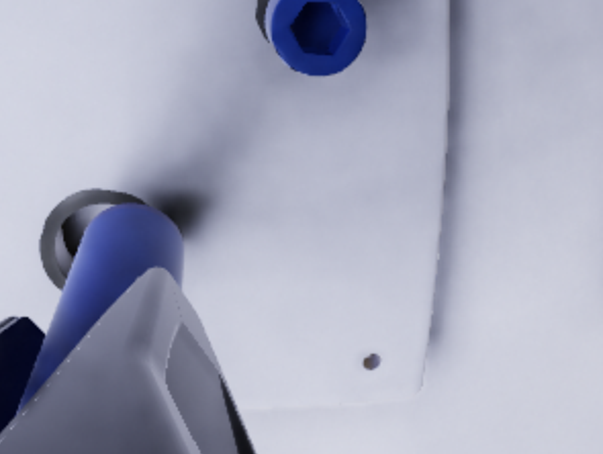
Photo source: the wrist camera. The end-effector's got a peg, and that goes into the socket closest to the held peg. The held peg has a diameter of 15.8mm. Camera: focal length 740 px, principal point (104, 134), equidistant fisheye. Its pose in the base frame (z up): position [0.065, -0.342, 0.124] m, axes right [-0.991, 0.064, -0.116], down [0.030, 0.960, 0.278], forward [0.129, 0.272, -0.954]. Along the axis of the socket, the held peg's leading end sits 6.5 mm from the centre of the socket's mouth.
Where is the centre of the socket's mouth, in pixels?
(105, 252)
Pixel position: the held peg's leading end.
(133, 249)
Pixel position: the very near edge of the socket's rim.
(116, 205)
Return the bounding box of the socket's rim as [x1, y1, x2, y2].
[53, 204, 157, 298]
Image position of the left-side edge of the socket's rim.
(54, 240)
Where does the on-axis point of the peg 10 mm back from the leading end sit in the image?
(126, 280)
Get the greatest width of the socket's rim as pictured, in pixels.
105
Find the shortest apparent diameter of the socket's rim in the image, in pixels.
93
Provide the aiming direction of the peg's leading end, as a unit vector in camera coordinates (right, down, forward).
[0.13, -0.28, 0.95]
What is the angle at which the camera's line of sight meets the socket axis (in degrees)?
26
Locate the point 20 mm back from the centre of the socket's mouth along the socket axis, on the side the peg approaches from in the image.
(89, 313)
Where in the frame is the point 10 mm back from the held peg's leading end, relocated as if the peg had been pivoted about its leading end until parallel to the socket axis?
(127, 279)
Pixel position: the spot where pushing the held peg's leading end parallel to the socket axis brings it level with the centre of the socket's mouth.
(136, 232)
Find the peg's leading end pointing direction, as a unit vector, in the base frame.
[-0.01, 0.00, -1.00]
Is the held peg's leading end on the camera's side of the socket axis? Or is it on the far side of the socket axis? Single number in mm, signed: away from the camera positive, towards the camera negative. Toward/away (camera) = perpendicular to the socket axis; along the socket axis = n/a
-4.7
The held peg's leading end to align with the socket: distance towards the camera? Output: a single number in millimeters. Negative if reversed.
-4.7
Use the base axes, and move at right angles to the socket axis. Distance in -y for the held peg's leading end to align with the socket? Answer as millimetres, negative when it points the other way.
-3.4
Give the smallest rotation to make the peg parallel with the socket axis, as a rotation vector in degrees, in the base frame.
[0, -1, 0]
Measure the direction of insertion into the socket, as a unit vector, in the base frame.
[0.00, 0.00, -1.00]
